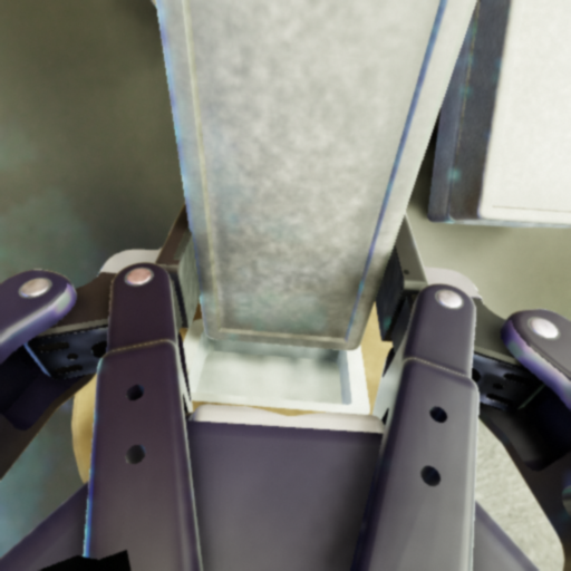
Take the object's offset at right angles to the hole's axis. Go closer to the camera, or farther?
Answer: Closer.

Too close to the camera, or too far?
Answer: Too far.

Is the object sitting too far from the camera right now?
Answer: Yes

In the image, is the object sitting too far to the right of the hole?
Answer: Yes

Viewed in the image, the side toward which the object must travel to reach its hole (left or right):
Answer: Left

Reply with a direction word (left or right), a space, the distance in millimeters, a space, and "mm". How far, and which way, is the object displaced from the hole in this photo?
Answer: right 3.2 mm

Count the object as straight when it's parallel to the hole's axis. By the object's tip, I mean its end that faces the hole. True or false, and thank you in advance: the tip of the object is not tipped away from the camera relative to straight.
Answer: False

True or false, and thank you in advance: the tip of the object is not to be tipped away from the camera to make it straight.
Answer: True
